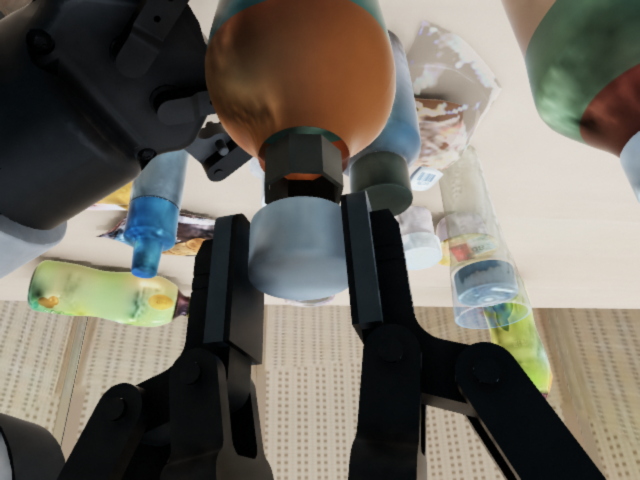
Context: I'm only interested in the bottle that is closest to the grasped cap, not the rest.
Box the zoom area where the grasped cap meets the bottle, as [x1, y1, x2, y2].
[220, 160, 390, 330]
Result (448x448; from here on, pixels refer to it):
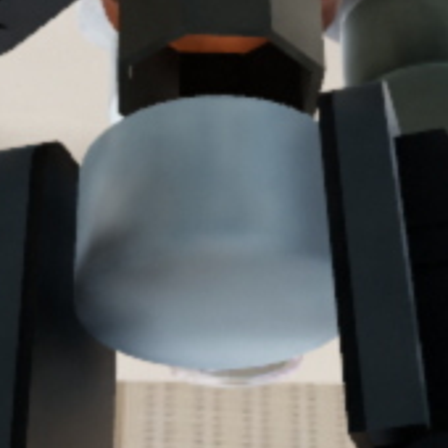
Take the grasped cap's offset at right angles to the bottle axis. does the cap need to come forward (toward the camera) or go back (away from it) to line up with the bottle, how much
forward, 2.3 mm
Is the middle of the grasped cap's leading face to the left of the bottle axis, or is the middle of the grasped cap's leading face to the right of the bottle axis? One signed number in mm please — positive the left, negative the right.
0.5
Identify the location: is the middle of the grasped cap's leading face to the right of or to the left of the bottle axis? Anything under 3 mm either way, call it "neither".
neither
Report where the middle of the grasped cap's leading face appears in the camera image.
x=216, y=172
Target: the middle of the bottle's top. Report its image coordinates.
x=219, y=92
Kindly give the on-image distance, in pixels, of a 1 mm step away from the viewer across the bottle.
5.4
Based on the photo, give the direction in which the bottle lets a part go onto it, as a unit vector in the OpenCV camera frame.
[-0.04, -0.86, 0.51]
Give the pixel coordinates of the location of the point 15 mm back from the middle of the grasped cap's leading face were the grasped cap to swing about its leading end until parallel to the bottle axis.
x=218, y=295
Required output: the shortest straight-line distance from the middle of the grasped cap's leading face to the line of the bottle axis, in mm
2.4 mm
